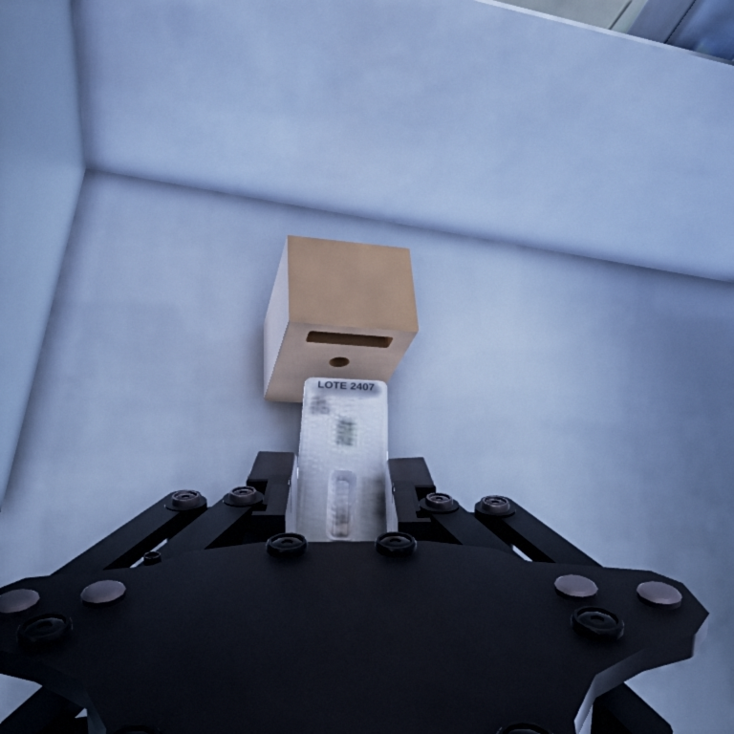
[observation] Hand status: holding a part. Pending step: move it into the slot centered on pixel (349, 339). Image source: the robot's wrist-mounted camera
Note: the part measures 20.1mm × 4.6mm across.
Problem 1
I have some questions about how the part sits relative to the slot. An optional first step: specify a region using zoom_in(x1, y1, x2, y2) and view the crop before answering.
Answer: zoom_in(170, 280, 550, 660)
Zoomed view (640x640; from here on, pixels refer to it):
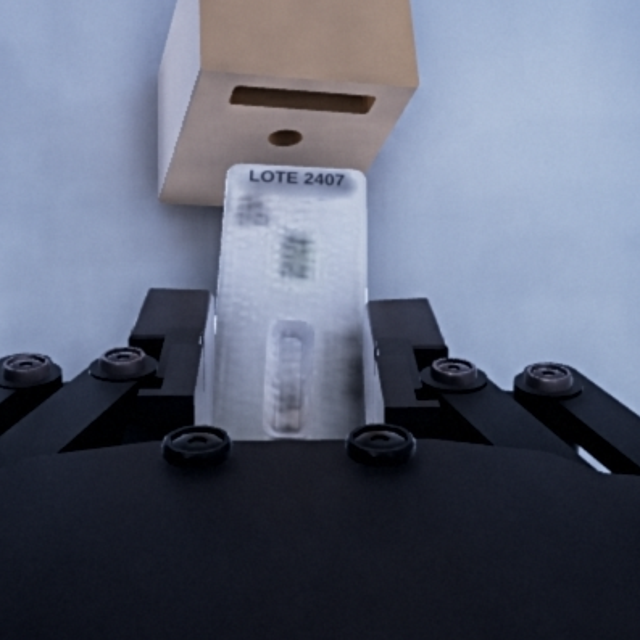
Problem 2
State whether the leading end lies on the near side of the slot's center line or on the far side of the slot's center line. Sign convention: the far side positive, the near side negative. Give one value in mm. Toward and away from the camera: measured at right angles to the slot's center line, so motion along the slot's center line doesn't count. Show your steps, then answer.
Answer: Leading end at (296, 174), slot at (302, 100)
Gap along the axis ≈ 7.3 mm
Pushed straight in, it lands at (294, 130)
Its miss has a component of 29.8 px to the far side
Scale that way ≈ 3.41 px/mm
Offset = 29.8 / 3.41 = 8.7 mm
=> 8.7
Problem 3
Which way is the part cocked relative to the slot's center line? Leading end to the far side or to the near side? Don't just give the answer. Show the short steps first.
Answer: If it were straight, the part would be seen about 63° from end-on
It's seen about 53° from end-on
Its rear end leans 63 - 53 = 10° to the near side, so its leading end points to the far side
=> far side
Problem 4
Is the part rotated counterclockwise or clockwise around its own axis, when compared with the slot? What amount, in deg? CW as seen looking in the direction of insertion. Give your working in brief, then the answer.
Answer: Across its leading end, its midline runs from (228, 170) to (364, 178)
Matched to the slot, that would run from (229, 163) to (362, 185)
So it's rolled about 10° counterclockwise
=> 10 degrees counterclockwise
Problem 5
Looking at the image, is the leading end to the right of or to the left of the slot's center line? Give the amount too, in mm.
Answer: 1.5 mm left
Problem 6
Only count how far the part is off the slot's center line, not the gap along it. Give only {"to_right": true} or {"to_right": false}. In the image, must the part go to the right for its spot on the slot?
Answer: {"to_right": true}
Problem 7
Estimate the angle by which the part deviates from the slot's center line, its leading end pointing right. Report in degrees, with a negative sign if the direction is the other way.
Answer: 4
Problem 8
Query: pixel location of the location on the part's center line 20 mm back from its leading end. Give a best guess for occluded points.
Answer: (292, 291)
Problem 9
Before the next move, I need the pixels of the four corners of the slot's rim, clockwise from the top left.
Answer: (234, 85), (377, 96), (367, 114), (227, 104)
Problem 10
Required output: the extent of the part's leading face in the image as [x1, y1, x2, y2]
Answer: [228, 161, 366, 187]
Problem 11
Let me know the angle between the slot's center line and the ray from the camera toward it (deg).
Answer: 59
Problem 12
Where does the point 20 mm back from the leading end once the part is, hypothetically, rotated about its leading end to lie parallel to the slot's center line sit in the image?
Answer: (304, 302)
